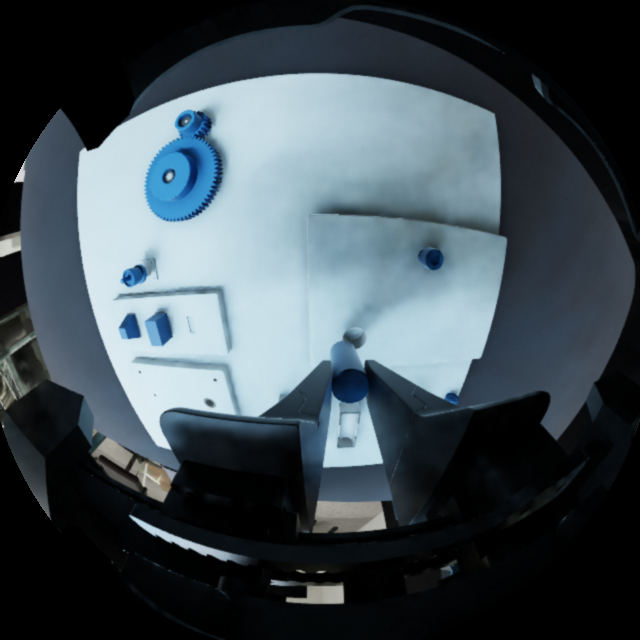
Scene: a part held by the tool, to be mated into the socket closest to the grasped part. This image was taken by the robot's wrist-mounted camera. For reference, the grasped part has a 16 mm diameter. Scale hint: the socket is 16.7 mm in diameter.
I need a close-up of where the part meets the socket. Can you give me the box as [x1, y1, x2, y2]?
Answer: [270, 300, 430, 460]
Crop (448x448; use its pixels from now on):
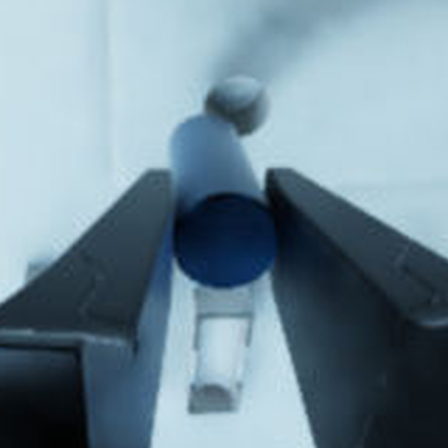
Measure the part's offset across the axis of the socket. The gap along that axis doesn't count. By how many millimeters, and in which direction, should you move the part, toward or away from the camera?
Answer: 2.9 mm away from the camera
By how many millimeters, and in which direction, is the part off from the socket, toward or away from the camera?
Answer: 2.9 mm toward the camera
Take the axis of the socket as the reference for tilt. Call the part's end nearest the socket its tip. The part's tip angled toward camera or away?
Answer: away
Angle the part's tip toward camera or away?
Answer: toward
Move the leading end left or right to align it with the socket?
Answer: Right
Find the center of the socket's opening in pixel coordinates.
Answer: (237, 108)
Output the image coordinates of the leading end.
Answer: (204, 149)
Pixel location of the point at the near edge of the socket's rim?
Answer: (230, 78)
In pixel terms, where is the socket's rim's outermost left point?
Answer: (204, 116)
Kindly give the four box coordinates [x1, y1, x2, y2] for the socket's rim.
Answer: [203, 77, 270, 137]
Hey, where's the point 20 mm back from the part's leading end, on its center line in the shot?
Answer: (211, 179)
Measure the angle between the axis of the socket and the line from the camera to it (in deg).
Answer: 29
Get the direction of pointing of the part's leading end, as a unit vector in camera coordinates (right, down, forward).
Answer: [0.03, -0.15, 0.99]
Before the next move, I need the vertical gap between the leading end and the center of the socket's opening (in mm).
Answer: 19.4
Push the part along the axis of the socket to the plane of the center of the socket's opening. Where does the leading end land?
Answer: (196, 107)
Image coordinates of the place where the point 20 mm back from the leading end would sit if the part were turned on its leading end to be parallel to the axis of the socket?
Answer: (214, 203)
